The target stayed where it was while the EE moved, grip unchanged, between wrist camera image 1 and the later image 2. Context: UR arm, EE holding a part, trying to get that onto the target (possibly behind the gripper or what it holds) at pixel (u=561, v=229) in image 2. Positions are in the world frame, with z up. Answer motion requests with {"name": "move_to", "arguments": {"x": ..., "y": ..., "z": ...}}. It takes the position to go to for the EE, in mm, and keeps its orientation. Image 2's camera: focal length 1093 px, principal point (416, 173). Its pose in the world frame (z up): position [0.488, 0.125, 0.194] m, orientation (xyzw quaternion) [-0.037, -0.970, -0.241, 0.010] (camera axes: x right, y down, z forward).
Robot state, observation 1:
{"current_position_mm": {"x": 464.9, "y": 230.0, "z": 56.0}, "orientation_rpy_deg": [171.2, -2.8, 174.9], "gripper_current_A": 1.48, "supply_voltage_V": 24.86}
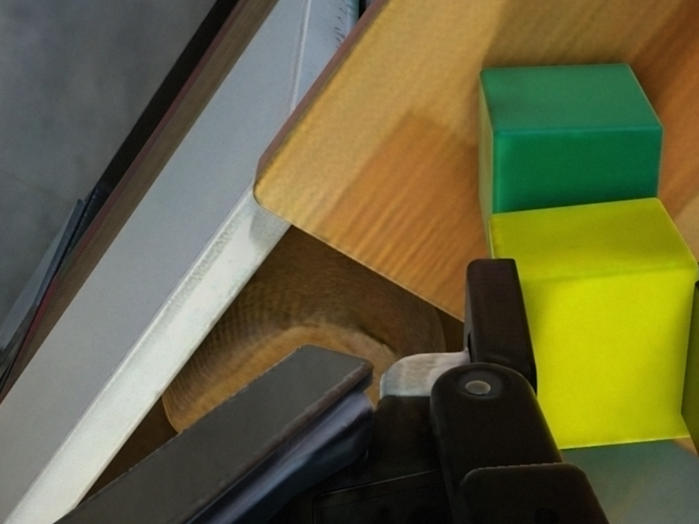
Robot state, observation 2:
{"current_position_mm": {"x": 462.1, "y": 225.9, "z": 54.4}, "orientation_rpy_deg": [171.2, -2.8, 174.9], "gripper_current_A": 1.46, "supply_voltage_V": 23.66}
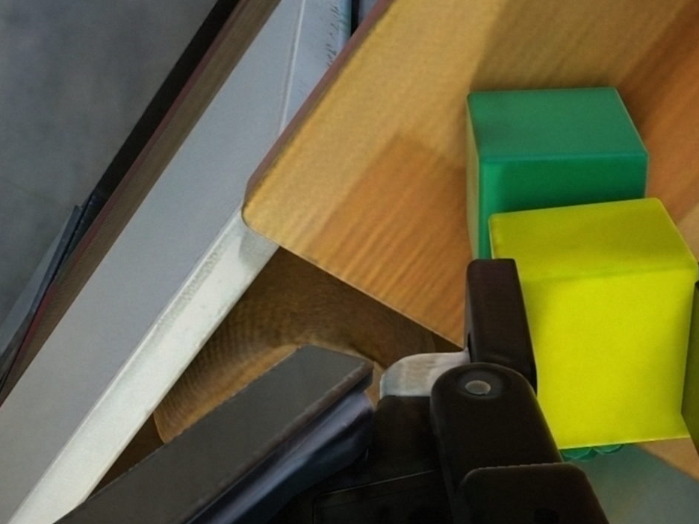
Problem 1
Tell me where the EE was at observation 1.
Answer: {"x": 464.9, "y": 230.0, "z": 56.0}
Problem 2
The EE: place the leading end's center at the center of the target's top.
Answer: {"name": "move_to", "arguments": {"x": 464.1, "y": 218.7, "z": 48.3}}
